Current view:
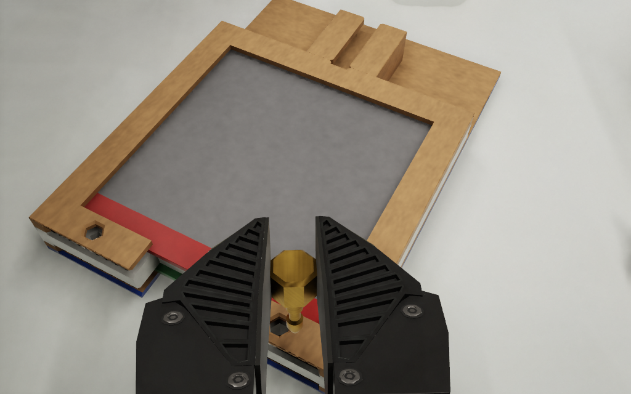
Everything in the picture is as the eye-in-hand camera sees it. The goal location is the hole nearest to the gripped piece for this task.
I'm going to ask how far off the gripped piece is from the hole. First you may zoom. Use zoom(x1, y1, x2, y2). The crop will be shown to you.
zoom(200, 250, 340, 390)
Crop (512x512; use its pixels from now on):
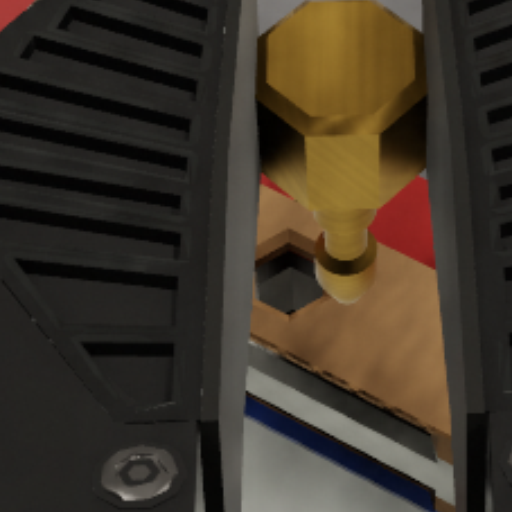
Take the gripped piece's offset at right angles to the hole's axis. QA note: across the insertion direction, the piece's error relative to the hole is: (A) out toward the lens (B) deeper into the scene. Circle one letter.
A
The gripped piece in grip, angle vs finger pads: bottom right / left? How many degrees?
0.1° left
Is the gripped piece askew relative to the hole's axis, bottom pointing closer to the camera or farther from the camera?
closer
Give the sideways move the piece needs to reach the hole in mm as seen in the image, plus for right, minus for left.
-5.7 mm
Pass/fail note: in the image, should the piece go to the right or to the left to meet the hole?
To the left
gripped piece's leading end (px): (347, 294)
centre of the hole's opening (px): (288, 274)
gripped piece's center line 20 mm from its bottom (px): (343, 171)
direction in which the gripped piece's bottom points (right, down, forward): [-0.01, 0.71, 0.70]
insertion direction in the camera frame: [-0.01, 0.59, 0.81]
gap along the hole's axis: 8.2 mm
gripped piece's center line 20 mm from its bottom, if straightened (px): (344, 202)
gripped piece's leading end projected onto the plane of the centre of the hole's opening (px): (348, 327)
